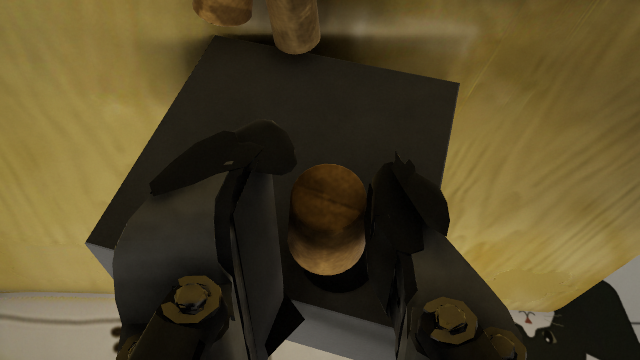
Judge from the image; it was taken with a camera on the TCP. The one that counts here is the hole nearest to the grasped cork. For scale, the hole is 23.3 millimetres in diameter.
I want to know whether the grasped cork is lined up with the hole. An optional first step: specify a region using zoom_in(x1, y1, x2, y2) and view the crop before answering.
zoom_in(220, 110, 460, 350)
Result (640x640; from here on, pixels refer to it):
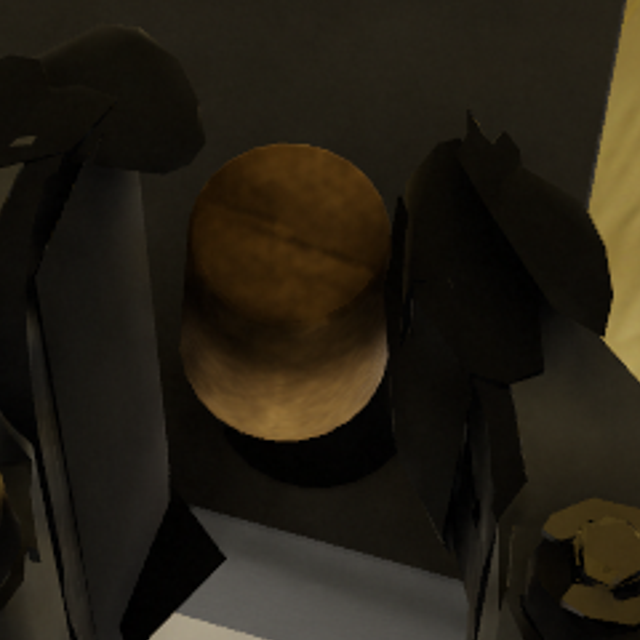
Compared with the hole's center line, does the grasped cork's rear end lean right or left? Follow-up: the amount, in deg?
1 deg right
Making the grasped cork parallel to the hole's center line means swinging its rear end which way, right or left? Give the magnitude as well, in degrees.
1 deg left
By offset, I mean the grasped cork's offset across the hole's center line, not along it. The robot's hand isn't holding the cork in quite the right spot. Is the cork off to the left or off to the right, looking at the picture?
It's off to the left.
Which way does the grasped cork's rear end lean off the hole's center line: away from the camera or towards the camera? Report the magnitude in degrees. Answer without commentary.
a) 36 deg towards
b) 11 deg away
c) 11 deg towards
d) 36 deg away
c
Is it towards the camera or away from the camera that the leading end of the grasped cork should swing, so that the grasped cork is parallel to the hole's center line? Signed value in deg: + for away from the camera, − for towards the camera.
-11
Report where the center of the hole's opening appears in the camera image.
[315, 392]
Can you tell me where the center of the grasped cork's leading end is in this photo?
[284, 339]
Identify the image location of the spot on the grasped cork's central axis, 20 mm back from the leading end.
[287, 273]
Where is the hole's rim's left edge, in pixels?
[213, 386]
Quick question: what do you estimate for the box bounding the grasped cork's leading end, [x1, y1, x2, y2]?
[180, 243, 388, 442]
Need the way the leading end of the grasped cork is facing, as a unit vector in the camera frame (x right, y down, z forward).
[0.00, 0.41, 0.91]
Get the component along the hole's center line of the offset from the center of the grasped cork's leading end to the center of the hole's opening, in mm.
12
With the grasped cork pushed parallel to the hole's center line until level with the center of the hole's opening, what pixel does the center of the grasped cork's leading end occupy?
[283, 391]
